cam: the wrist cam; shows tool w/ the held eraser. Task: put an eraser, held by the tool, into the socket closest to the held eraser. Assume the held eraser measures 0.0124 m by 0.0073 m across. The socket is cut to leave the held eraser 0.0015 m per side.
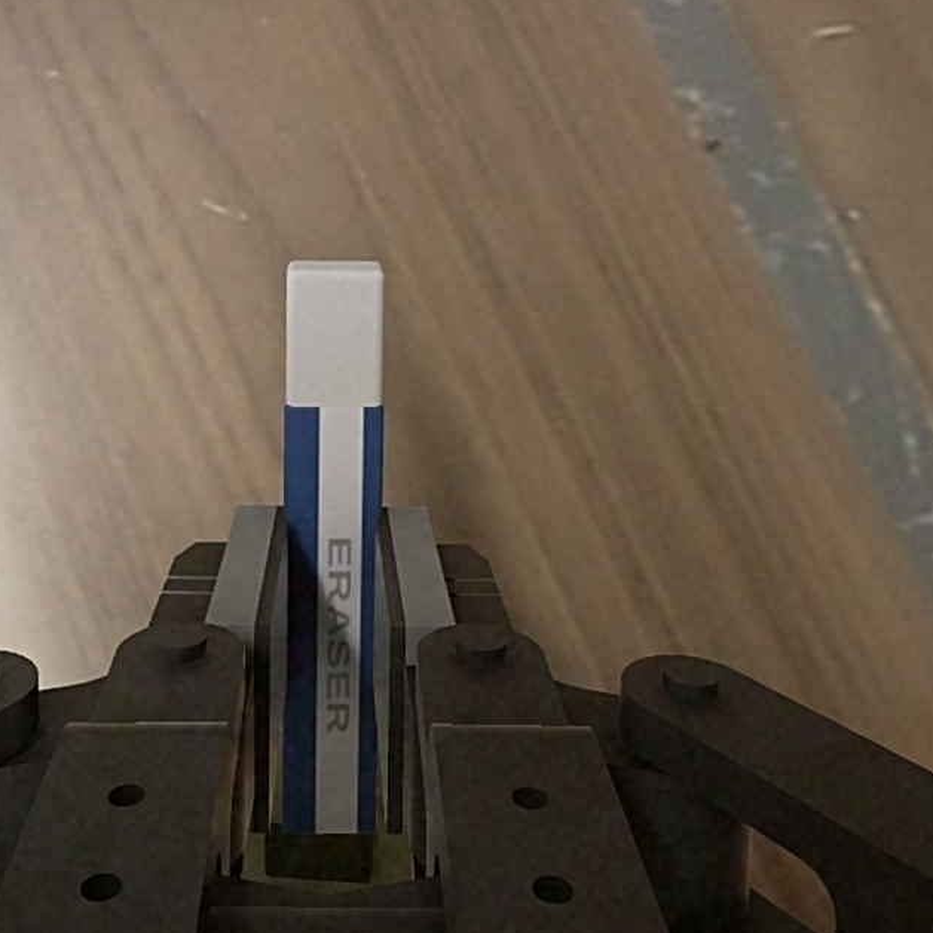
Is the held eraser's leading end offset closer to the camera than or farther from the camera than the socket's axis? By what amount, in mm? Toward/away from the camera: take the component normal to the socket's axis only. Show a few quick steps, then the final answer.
Leading end at (328, 817), socket at (323, 852)
Gap along the axis ≈ 3.8 mm
Pushed straight in, it lands at (325, 843)
Its miss has a component of 9.5 px farther from the camera
Scale that way ≈ 5.1 px/mm
Offset = 9.5 / 5.1 = 1.9 mm
So: 1.9 mm farther
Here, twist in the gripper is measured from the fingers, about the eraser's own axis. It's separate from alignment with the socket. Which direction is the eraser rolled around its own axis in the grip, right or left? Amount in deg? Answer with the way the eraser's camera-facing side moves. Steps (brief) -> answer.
Across its leading end, its midline runs from (282, 817) to (375, 816)
Square in the fingers, that would run from (282, 816) to (375, 817)
So it's rolled about 1° right
So: 1° right
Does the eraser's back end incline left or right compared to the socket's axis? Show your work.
Leading end at (328, 817)
50 mm back along its center line: (333, 457)
If it were straight, that would be at (378, 460)
The difference has a component of 45.0 px left
At about 7.84 px/mm, that's 45.0 / 7.84 = 5.7 mm
Its back end leans asin(5.7 / 50) = 7° that way, so its leading end points right
So: Left
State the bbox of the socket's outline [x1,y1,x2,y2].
[264, 822, 384, 884]
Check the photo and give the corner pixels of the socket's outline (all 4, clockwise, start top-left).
(264, 822), (377, 830), (384, 884), (264, 876)
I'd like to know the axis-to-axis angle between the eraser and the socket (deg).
7
